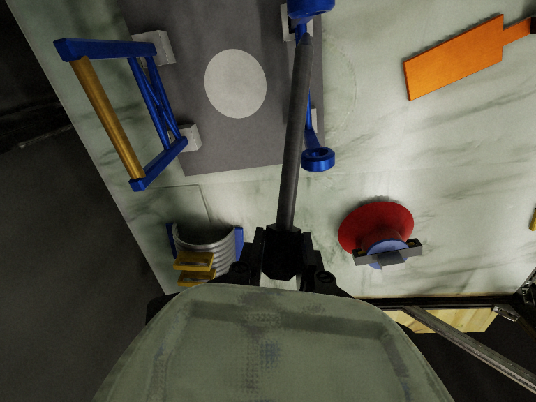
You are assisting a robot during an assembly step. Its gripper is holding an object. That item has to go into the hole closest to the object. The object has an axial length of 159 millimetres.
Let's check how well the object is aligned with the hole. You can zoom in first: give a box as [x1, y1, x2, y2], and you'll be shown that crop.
[230, 0, 350, 120]
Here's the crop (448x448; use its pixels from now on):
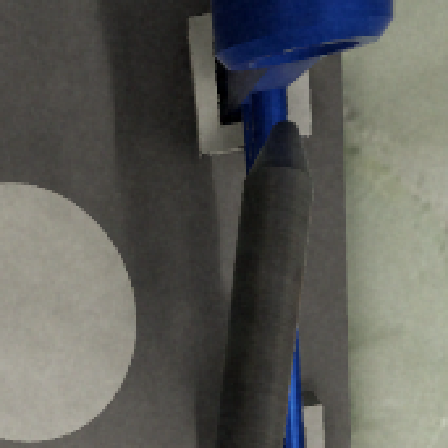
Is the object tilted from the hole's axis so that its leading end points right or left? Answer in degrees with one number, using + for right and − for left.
10
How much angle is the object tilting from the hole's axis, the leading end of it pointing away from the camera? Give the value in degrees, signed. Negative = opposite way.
27
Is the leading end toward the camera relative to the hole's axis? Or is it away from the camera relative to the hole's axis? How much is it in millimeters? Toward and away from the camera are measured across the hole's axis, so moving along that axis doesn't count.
Can't tell exactly from this view: somewhere between 6 mm toward and 12 mm away. A closer look or another angle would help.
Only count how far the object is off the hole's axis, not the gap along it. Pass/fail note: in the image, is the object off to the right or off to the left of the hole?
Off to the left
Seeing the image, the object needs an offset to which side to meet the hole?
The right
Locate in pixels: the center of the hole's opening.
(303, 54)
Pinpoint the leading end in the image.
(285, 126)
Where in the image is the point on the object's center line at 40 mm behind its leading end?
(256, 374)
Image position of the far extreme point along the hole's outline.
(302, 59)
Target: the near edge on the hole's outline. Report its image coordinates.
(303, 48)
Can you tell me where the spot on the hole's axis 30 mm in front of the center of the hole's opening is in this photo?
(312, 264)
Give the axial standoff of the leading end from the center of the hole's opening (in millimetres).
9 mm
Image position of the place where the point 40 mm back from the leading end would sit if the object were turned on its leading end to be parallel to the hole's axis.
(299, 378)
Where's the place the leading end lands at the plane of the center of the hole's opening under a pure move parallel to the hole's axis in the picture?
(282, 58)
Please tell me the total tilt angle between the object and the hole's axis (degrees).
29°
